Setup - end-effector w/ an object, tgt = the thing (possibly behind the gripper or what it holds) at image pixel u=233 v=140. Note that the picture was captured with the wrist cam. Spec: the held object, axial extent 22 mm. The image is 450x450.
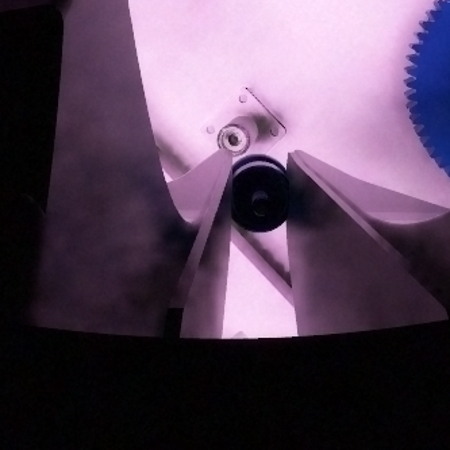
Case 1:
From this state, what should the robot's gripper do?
Swing the object's back end 9.8° to the left and 4.7° toward the bottom of the picture, pivoting on its leading end. Shift the object 9.8 mm to the left and 4.3 mm toward the top of the picture. Then slide it straight on.
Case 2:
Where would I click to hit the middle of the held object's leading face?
(257, 186)
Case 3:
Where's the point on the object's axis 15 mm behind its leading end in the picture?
(260, 199)
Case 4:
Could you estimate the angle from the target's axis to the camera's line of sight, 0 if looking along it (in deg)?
14.2
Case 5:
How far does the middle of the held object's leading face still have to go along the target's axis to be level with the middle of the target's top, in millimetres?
Unclear from nearly end-on: roughly 25 to 44 mm. A side view would settle it.
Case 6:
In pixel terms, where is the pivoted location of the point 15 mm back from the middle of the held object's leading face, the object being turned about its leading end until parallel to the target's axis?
(246, 206)
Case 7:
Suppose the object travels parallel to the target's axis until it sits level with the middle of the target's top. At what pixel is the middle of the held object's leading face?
(272, 158)
